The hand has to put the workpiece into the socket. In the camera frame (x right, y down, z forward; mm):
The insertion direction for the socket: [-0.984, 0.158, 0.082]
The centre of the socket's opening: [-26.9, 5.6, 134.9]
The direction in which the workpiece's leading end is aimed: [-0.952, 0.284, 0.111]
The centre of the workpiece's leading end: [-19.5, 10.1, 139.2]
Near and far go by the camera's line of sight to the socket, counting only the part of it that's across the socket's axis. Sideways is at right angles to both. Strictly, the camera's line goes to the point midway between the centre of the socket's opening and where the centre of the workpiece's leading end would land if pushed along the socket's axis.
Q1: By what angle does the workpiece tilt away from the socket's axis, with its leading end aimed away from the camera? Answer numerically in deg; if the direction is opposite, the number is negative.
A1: 2

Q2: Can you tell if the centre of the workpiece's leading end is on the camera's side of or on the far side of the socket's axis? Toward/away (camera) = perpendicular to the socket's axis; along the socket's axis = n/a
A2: Far side

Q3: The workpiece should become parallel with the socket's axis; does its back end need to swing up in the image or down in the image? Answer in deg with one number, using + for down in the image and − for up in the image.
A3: 7

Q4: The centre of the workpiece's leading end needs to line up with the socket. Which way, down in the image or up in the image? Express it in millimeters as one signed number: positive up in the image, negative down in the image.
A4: 5
